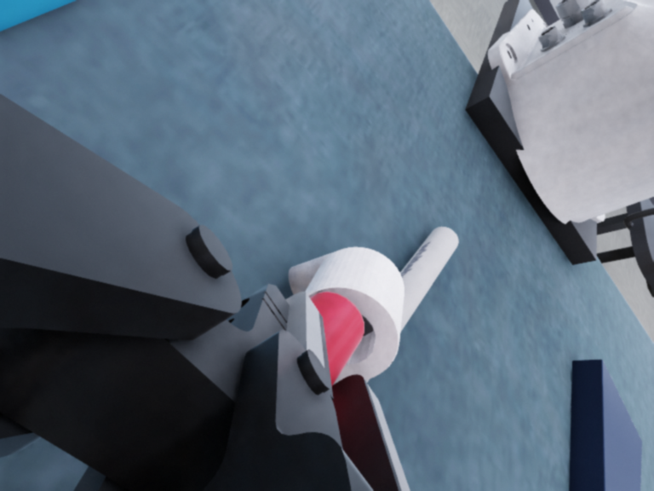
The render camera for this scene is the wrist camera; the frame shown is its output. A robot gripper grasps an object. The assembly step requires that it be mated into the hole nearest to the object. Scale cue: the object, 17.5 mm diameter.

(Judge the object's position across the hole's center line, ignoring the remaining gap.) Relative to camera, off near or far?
Near
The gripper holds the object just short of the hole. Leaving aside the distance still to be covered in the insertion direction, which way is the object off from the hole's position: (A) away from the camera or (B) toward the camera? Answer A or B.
B
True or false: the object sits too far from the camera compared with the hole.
False
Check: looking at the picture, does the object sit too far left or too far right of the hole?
Too far left
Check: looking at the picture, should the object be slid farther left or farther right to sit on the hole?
Farther right
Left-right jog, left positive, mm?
-3.6 mm
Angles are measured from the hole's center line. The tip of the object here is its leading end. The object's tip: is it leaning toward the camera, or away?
toward
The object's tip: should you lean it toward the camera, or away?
away
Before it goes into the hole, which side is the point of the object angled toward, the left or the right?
It's angled toward the right.
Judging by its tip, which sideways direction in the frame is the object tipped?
Right
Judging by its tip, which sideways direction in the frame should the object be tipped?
Left
